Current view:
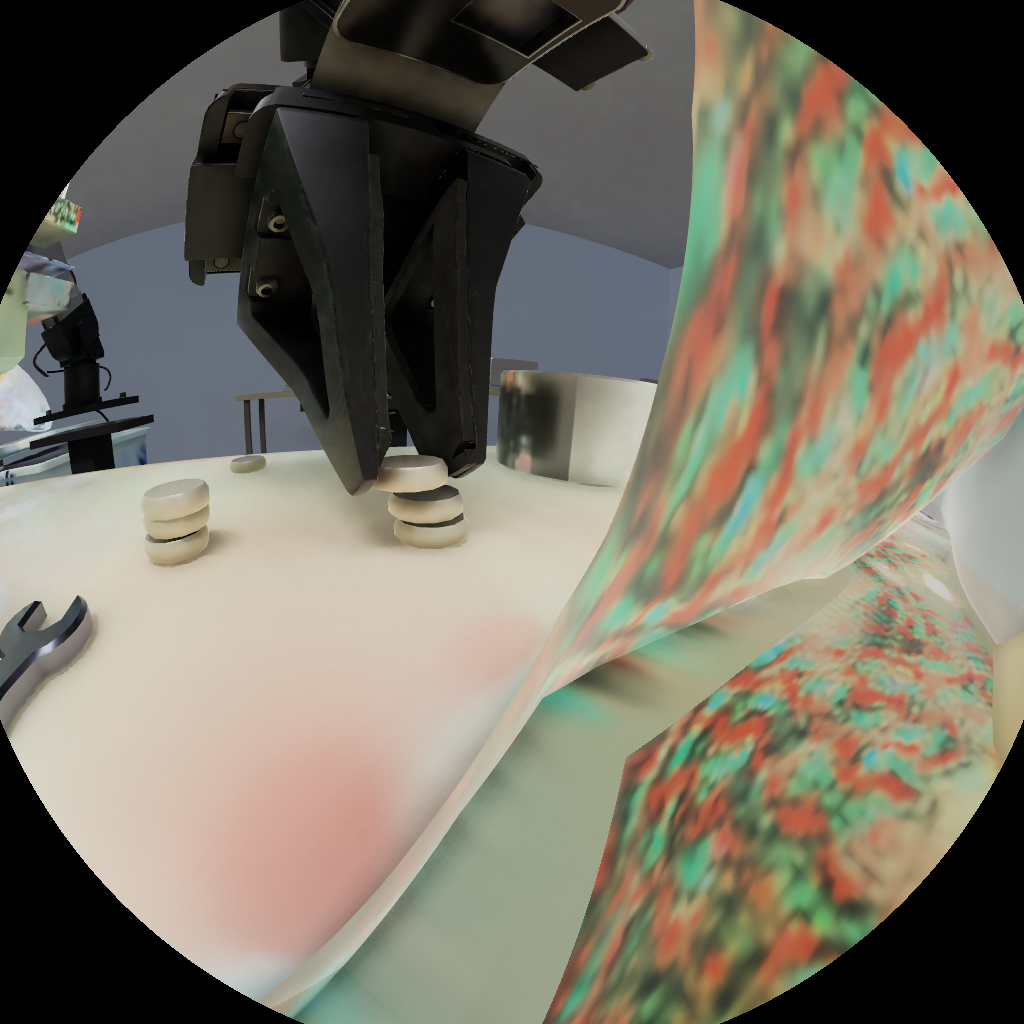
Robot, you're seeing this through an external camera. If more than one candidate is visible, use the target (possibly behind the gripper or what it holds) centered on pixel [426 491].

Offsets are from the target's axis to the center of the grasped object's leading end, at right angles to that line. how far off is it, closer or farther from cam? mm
closer, 4 mm

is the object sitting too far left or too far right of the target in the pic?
too far left

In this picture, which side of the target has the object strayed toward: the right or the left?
It has strayed toward the left.

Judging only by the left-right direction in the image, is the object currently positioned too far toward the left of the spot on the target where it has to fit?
Yes
